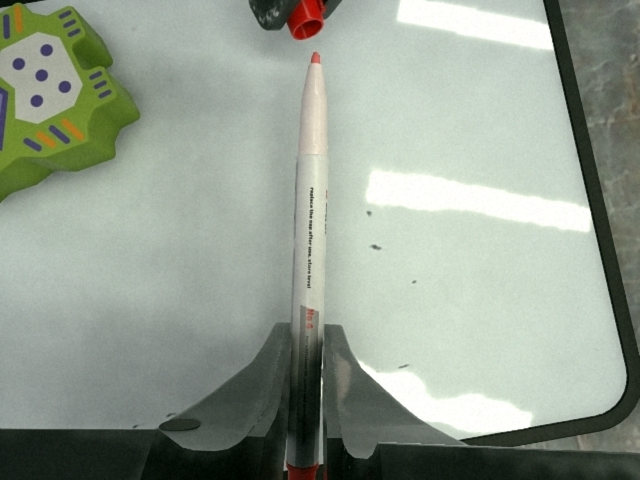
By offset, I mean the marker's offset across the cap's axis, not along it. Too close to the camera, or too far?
Too far.

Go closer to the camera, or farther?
Closer.

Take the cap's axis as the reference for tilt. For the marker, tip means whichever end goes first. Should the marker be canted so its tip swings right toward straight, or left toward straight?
Left

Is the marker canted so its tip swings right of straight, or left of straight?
Right

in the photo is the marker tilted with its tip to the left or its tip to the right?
right
